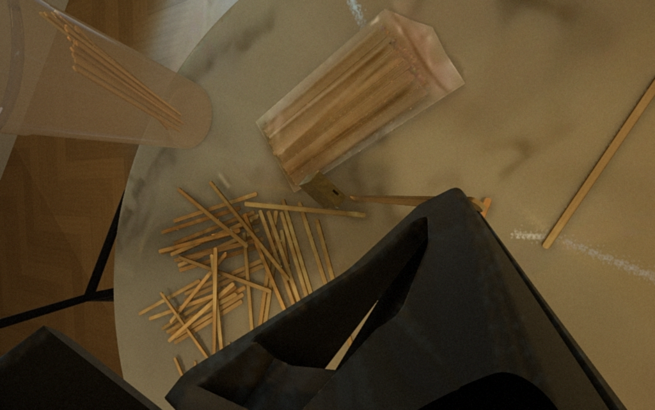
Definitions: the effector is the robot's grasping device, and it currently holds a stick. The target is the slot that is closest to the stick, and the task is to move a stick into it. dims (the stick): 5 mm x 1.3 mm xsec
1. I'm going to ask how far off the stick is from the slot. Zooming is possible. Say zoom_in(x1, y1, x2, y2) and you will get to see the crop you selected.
zoom_in(300, 140, 400, 240)
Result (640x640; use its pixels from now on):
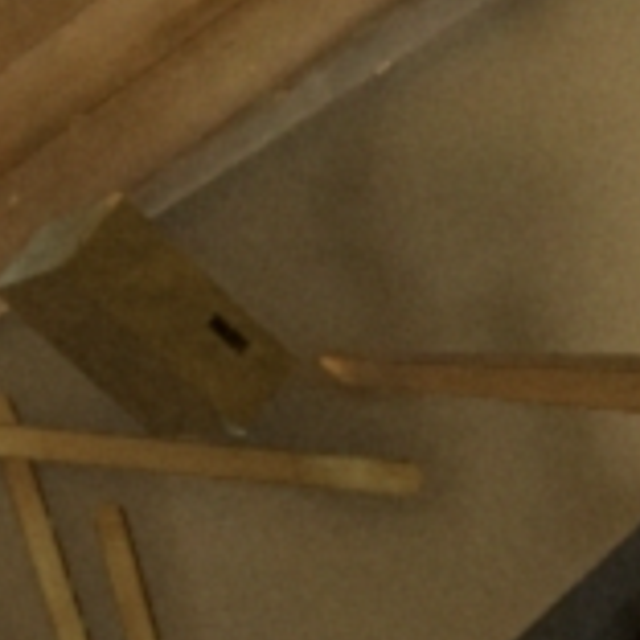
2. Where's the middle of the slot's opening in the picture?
(228, 334)
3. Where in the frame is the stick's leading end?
(335, 367)
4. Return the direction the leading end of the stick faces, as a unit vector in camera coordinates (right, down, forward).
[-0.16, -0.04, 0.99]
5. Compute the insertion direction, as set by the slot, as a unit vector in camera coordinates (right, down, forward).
[-0.36, 0.02, 0.93]
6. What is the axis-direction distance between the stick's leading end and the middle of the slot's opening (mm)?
10 mm
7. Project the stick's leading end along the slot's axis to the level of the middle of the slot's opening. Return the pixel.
(298, 371)
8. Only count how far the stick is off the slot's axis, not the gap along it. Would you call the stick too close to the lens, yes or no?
No
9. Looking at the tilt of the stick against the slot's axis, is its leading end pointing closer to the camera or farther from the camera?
Farther
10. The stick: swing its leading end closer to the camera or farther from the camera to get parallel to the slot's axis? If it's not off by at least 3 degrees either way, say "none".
Closer
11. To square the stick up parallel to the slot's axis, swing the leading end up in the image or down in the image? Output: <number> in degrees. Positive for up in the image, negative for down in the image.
-2
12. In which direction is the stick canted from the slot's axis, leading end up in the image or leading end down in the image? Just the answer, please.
Up
